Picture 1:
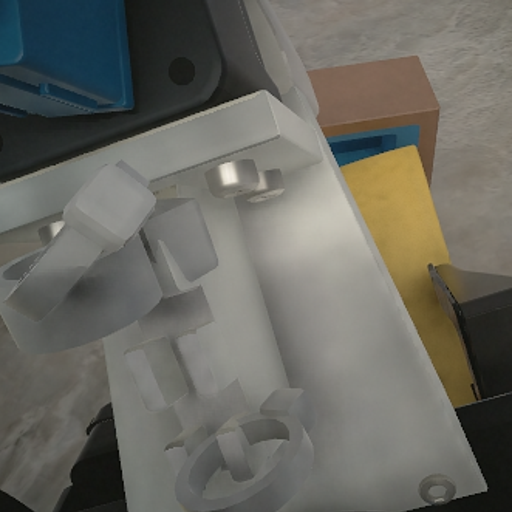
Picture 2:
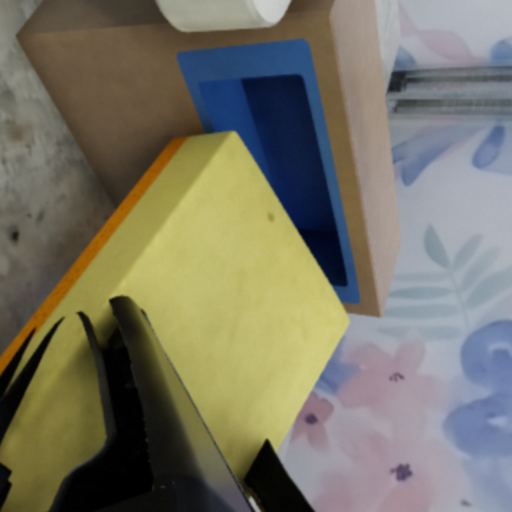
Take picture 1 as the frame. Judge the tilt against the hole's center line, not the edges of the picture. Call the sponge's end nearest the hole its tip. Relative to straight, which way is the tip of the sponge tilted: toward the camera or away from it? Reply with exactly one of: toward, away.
toward
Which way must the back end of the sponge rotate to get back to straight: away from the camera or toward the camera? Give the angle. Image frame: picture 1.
Toward the camera, 13°
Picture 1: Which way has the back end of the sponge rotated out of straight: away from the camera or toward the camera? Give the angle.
Away from the camera, 13°
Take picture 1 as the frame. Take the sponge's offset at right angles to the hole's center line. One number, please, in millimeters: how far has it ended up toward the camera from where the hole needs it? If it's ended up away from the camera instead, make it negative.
-4.2 mm
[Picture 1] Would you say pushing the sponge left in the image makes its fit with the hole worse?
No
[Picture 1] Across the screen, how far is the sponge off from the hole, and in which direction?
8.5 mm to the right
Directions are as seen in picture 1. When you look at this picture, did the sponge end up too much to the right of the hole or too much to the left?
right
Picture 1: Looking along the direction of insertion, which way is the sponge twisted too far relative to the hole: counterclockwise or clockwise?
counterclockwise
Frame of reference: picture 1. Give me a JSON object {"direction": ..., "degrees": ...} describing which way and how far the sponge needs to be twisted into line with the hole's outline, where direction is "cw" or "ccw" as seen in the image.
{"direction": "cw", "degrees": 14}
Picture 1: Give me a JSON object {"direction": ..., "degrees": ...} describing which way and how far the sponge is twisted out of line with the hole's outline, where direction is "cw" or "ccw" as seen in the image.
{"direction": "ccw", "degrees": 14}
